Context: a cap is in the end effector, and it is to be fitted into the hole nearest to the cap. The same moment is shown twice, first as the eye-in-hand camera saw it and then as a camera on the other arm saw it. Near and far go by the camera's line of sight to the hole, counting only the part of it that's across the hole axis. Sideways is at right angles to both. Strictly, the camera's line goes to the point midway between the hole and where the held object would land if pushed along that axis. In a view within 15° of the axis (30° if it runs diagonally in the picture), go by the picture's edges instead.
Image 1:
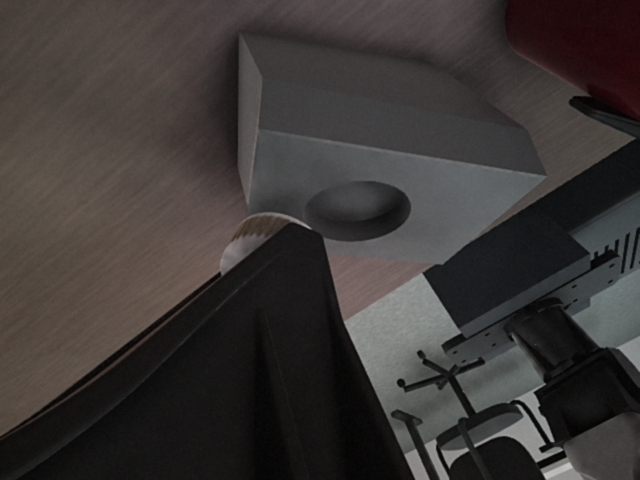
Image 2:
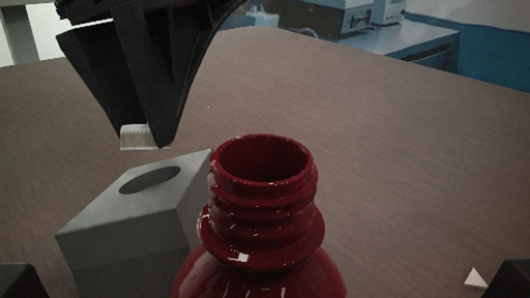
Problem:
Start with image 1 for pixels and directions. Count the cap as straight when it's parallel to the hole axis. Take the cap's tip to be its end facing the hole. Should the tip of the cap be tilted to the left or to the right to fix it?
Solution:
The tip should be tilted to the left.
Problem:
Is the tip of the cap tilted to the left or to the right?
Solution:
The tip is tilted to the right.
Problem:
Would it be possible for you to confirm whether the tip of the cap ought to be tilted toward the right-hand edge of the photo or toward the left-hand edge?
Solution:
It ought to be tilted toward the left-hand edge.
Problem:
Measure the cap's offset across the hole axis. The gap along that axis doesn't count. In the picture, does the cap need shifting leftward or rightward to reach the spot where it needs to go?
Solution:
It needs shifting rightward.
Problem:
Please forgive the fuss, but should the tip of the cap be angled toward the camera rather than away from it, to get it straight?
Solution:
Yes
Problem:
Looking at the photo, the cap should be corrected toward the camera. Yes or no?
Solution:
Yes
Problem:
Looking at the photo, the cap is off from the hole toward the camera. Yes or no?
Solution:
No
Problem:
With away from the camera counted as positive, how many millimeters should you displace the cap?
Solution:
-1.0 mm
